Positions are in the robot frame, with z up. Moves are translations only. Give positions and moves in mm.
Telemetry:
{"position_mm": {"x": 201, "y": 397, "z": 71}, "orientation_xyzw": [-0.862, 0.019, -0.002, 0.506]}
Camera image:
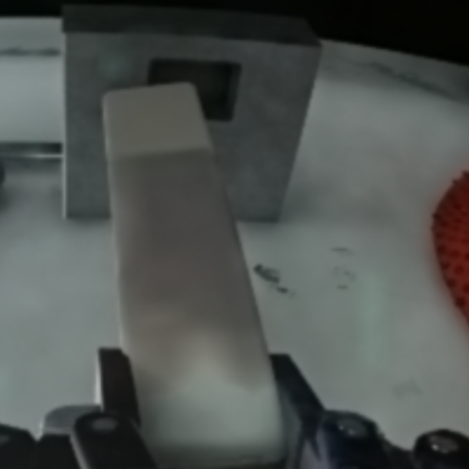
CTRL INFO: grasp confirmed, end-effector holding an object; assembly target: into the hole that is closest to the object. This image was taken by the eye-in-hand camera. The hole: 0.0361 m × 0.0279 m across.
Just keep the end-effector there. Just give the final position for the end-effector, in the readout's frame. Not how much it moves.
{"x": 201, "y": 397, "z": 71}

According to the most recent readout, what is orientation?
[-0.862, 0.019, -0.002, 0.506]
